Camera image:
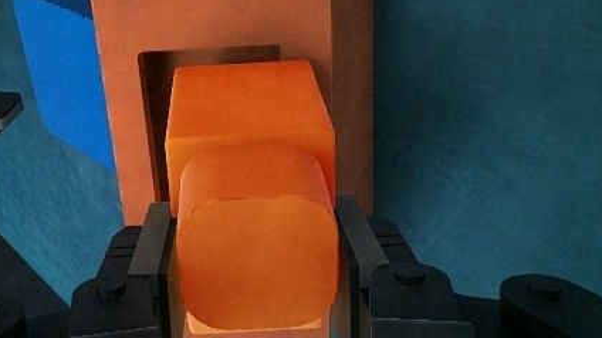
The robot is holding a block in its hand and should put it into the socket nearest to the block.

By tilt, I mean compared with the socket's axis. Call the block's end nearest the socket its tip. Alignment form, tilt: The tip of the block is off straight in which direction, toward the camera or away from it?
The tip is off straight by 4° away from the camera.
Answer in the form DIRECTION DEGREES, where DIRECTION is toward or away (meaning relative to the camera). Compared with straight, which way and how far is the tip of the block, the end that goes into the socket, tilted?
away 4
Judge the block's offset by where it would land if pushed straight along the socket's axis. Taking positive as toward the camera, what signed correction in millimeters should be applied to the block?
+1.9 mm
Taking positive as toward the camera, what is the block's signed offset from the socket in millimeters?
-1.9 mm
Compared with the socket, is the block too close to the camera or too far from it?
Too far
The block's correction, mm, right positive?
-7.4 mm
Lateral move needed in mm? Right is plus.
-7.4 mm
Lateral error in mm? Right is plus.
7.4 mm
